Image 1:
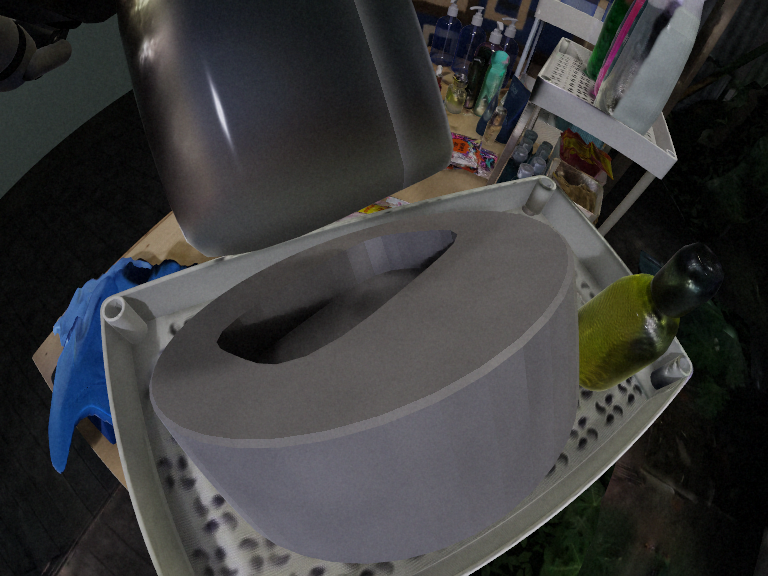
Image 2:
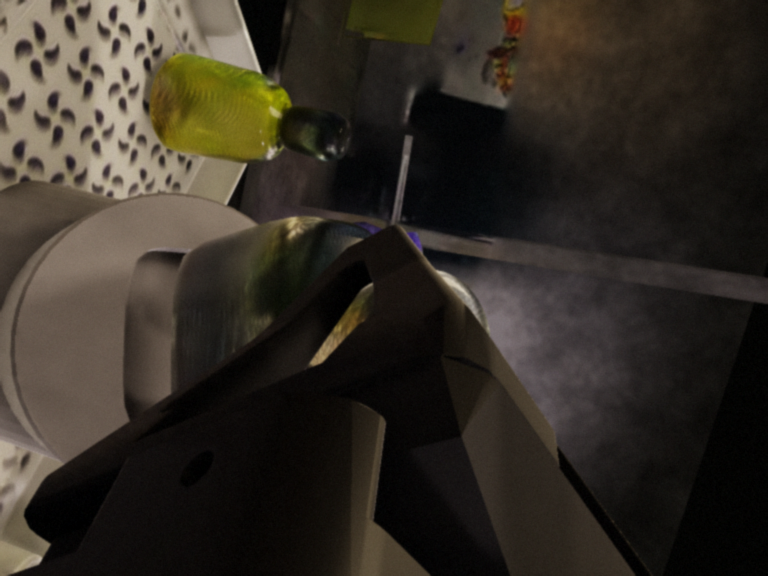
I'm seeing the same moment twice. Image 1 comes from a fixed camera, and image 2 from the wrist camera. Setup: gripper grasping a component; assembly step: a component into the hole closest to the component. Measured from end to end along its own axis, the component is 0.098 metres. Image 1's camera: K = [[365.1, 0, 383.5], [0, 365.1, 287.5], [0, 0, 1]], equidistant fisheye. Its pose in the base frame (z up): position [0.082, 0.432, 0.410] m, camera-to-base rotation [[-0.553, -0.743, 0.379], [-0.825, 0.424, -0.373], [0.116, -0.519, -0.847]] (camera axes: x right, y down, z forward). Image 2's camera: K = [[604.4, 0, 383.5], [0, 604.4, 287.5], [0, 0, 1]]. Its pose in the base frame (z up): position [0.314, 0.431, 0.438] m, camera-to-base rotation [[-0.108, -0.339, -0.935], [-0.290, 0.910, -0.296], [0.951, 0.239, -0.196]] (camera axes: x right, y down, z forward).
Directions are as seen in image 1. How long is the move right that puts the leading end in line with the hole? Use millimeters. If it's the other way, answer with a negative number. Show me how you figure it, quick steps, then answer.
Leading end at (337, 203), hole at (344, 280)
Gap along the axis ≈ 18.2 mm
Pushed straight in, it lands at (363, 279)
Its miss has a component of 18.8 px right
Scale that way ≈ 4.31 px/mm
Offset = 18.8 / 4.31 = 4.4 mm
Final answer: -4.4

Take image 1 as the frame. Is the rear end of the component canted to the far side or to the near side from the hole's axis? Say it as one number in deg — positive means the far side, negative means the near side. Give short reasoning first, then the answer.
If it were straight, the component would be seen about 83° from end-on
It's seen about 83° from end-on
Its rear end leans 83 - 83 = 0°
Final answer: 0

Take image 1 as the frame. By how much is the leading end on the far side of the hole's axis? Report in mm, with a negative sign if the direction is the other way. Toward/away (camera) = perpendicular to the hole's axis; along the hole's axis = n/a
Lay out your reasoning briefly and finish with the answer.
Image 1: leading end at (337, 203), hole at (344, 280)
Image 2: leading end at (224, 341), hole at (185, 341)
Let g be the gap along the axis, d the offset away from image 1's camera, and s the offset to the right in image 1
s ≈ 4.4 mm
In image 1 it looks 15.8 mm out along the axis: 0.95 g + 0.31 d - 0.01 s = 15.8
In image 2 it looks 12.2 mm out along the axis: 0.35 g - 0.74 d + 0.58 s = 12.2
Solving: g = 18.1 mm, d = -4.5 mm
Final answer: -4.5

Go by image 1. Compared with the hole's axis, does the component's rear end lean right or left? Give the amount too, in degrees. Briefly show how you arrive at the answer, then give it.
Leading end at (337, 203)
30 mm back along its center line: (296, 72)
If it were straight, that would be at (294, 72)
The difference has a component of 1.6 px right
At about 4.83 px/mm, that's 1.6 / 4.83 = 0.3 mm
Its rear end leans asin(0.3 / 30) = 1° that way, so its leading end points left
Final answer: right, 1°

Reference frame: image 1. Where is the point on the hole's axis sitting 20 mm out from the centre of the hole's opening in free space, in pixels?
(315, 200)

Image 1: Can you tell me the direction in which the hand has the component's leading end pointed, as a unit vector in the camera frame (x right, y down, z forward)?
[0.28, 0.89, 0.37]

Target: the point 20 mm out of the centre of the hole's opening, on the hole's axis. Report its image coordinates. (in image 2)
(208, 342)

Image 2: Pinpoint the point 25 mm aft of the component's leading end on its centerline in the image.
(261, 341)

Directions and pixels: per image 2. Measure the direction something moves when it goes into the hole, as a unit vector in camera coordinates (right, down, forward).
[-0.63, 0.05, 0.78]

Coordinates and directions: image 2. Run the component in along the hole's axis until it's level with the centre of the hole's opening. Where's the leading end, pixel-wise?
(202, 340)
